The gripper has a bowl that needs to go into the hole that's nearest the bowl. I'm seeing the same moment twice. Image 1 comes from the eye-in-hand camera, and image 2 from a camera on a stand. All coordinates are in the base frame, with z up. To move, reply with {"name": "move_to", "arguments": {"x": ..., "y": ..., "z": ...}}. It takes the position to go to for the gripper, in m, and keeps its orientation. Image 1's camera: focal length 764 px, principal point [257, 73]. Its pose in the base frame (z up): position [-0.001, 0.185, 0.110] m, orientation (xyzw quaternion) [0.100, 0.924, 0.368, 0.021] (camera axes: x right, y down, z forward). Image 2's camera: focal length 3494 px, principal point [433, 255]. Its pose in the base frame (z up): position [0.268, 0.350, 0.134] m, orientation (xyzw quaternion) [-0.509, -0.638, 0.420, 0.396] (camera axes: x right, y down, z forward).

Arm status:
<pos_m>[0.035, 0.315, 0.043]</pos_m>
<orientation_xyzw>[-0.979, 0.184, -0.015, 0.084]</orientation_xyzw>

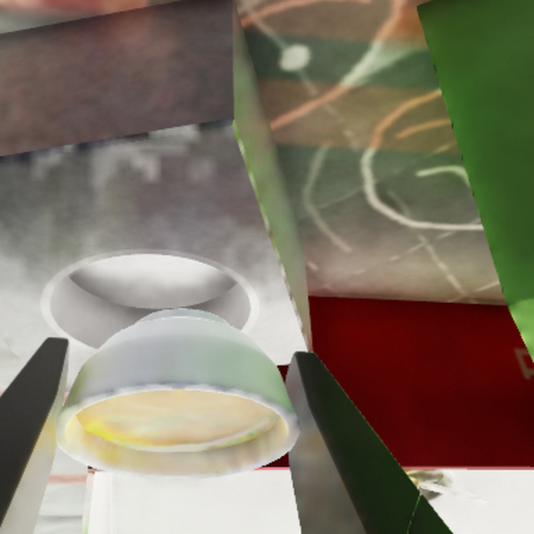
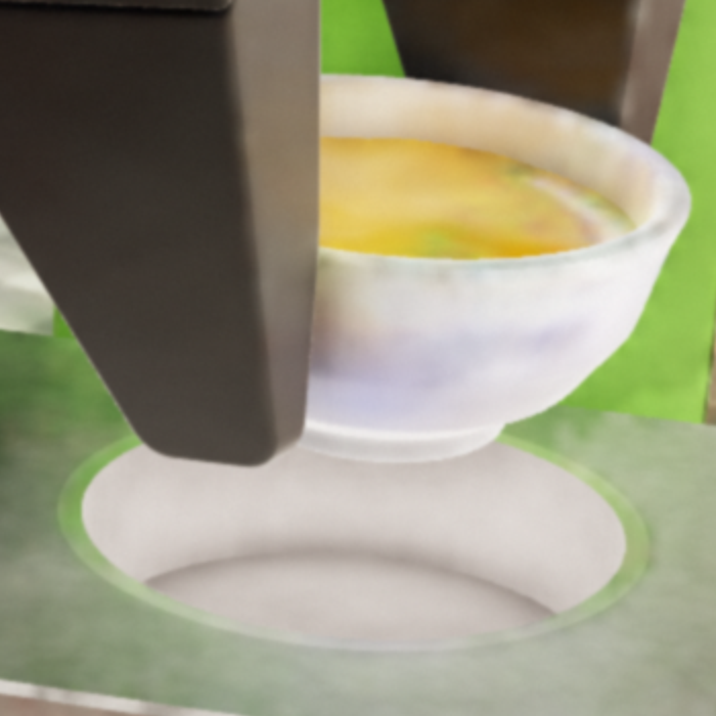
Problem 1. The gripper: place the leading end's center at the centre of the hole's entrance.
{"name": "move_to", "arguments": {"x": 0.042, "y": 0.315, "z": 0.037}}
